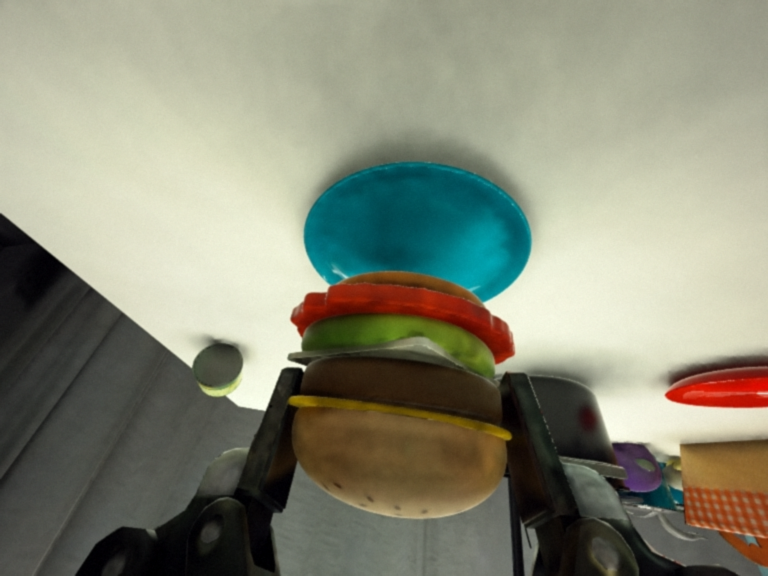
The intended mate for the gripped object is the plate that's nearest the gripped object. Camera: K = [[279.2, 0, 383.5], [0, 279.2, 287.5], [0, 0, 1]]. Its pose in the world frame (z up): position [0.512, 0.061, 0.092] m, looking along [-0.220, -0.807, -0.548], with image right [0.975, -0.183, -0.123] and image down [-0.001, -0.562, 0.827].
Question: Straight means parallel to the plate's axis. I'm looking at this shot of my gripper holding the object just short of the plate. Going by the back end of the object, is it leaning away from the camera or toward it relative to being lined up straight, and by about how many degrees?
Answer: Away from the camera, 6°

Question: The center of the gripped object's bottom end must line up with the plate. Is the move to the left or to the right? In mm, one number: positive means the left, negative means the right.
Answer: -2.2

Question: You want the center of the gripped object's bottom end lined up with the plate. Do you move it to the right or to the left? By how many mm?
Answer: right, 2.2 mm
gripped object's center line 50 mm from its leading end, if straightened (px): (390, 447)

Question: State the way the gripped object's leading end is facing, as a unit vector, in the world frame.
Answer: [0.02, 0.10, -1.00]
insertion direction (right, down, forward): [0.12, -0.83, 0.55]

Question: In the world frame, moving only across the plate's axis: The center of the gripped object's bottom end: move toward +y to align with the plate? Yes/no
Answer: no

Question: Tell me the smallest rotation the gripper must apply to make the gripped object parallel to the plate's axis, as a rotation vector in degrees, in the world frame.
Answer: [-5, 1, 0]

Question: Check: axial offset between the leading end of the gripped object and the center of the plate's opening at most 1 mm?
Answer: no
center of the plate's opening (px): (412, 262)
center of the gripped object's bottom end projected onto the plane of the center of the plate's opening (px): (408, 258)

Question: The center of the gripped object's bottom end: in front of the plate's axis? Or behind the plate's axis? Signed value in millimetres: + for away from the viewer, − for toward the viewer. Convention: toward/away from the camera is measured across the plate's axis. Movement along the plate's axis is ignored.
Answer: -2.8

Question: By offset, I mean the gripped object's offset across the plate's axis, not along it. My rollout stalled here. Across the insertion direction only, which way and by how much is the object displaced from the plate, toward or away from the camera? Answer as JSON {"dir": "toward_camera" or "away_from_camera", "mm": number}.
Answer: {"dir": "toward_camera", "mm": 2.8}

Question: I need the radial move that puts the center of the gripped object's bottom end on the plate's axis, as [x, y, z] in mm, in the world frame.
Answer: [1.7, -3.1, 0.0]
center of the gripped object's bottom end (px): (403, 307)

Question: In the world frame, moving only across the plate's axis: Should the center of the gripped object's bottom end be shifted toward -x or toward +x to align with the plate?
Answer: +x
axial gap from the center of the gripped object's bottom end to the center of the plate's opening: 26.2 mm
